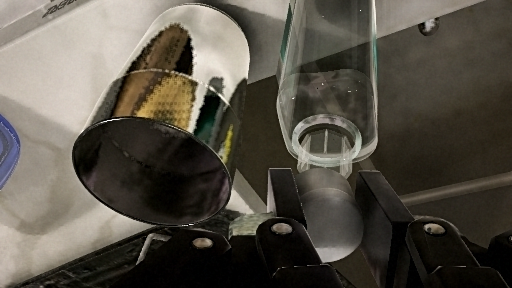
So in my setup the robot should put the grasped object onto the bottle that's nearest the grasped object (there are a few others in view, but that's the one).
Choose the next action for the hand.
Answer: Tilt the grasped object's tail end 12° left and 20° away from the camera, pivoting on its leading end. Shift the grasped object 1.7 mm right and 2.8 mm toward the camera. Then push it straight on.
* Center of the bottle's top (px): (324, 170)
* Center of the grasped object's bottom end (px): (316, 198)
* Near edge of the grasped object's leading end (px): (316, 167)
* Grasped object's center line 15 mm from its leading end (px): (324, 224)
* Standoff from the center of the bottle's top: 10.0 mm
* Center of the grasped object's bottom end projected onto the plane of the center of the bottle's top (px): (318, 175)
